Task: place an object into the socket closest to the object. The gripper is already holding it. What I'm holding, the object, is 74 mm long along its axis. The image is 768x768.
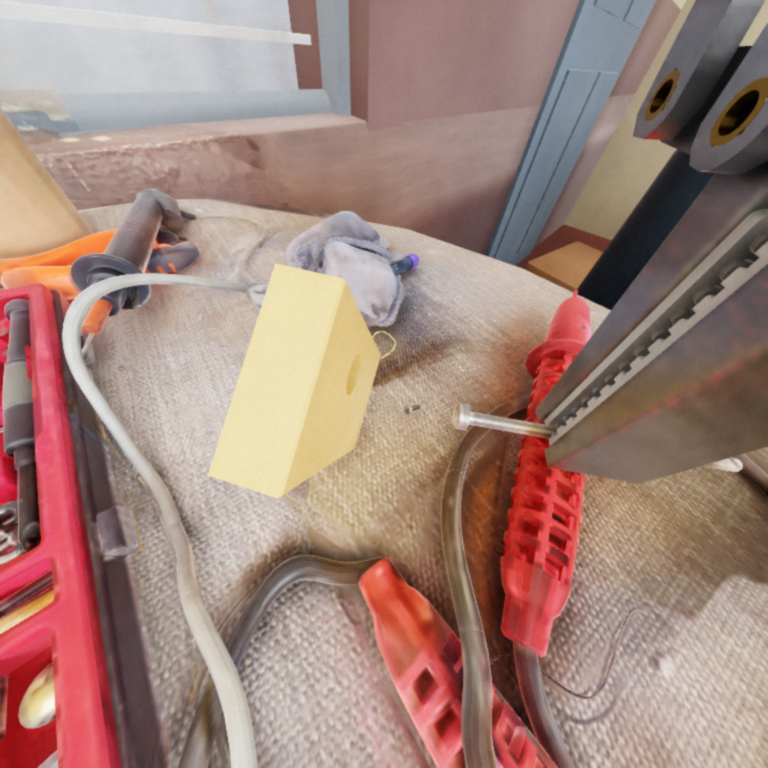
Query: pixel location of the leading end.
(453, 415)

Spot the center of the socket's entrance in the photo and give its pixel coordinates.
(353, 374)

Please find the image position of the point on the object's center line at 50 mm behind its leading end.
(642, 448)

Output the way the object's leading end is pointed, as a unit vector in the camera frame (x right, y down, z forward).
[-0.98, -0.17, 0.06]

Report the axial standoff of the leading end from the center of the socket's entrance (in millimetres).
30.8 mm

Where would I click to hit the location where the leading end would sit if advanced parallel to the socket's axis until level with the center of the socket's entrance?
(348, 386)

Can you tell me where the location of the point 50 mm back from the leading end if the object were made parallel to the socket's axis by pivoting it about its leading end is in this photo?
(648, 467)

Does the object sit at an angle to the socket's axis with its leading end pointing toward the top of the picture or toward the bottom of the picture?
Down

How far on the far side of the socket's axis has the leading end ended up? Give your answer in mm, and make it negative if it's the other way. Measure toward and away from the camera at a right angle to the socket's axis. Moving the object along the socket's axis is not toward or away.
-2.8

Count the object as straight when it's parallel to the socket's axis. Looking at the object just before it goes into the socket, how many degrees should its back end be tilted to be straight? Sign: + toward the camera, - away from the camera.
+3°
